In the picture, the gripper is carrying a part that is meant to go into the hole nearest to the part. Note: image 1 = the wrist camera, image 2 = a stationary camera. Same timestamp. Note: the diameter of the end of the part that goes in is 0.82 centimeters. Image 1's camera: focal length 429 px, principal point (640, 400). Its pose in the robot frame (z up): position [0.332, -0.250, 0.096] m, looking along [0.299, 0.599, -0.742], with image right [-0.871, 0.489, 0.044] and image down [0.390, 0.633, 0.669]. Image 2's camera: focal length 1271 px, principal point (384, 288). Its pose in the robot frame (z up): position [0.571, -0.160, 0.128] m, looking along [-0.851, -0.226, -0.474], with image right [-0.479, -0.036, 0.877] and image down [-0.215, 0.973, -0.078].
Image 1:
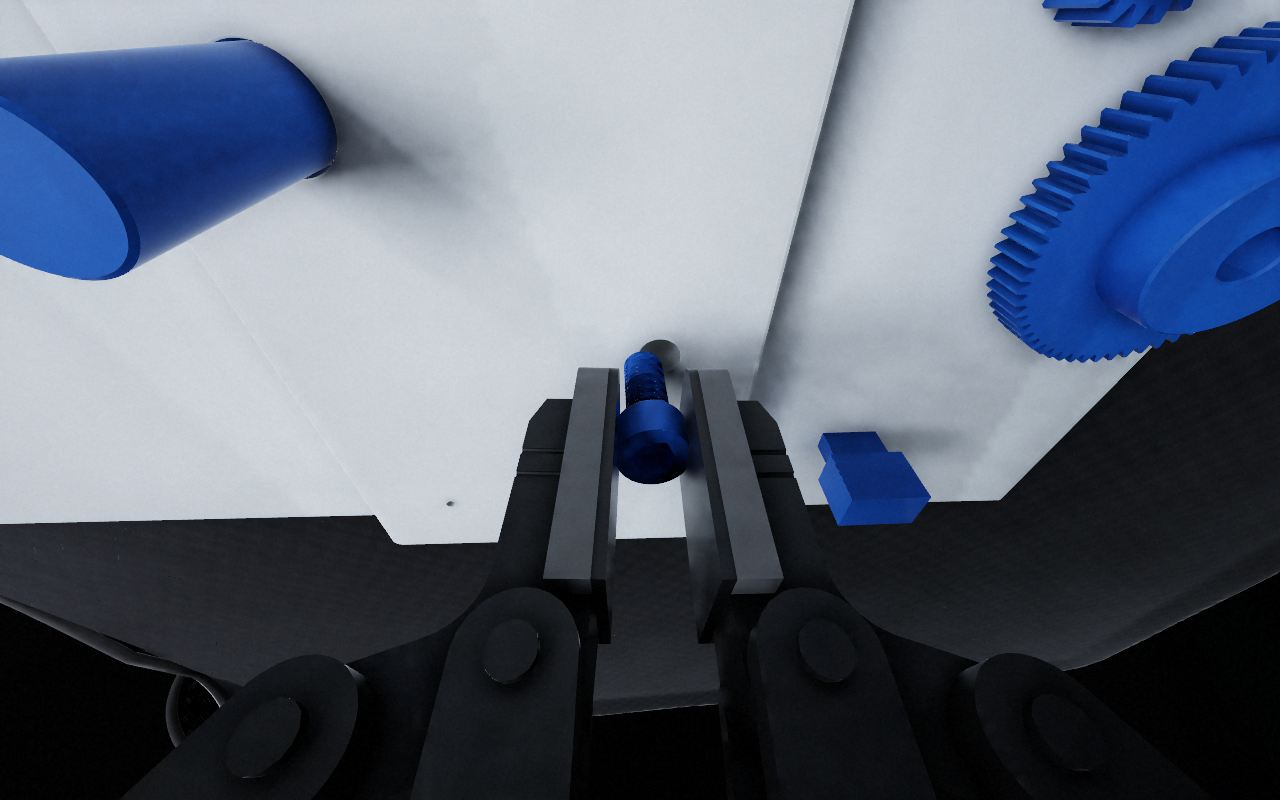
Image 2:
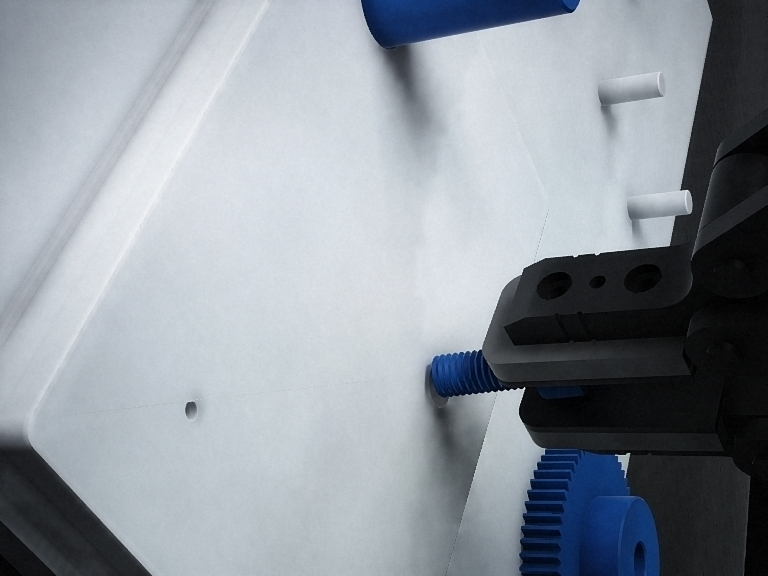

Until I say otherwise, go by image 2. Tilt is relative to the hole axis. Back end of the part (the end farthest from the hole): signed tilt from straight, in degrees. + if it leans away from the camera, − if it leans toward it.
4°
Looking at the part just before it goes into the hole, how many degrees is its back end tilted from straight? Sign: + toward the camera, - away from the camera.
-4°
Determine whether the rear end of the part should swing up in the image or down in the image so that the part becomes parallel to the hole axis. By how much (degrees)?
3° down
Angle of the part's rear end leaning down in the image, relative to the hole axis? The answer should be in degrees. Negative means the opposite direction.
-3
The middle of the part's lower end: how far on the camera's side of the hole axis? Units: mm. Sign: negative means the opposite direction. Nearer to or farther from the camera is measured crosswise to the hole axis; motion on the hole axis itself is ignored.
+4
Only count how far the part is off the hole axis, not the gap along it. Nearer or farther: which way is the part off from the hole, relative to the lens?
Nearer
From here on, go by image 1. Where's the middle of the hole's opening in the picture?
(659, 357)
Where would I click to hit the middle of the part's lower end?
(643, 366)
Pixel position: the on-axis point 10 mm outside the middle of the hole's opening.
(663, 387)
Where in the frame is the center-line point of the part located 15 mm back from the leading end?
(647, 409)
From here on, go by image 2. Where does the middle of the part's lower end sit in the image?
(439, 376)
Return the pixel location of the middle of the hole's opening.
(440, 383)
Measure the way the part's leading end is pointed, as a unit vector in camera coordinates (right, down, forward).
[-0.90, 0.14, 0.41]
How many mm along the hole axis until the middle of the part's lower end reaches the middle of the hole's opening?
2 mm
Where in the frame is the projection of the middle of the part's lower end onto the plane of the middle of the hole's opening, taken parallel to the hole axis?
(432, 376)
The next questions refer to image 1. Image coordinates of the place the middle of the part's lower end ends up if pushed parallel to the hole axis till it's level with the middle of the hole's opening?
(642, 362)
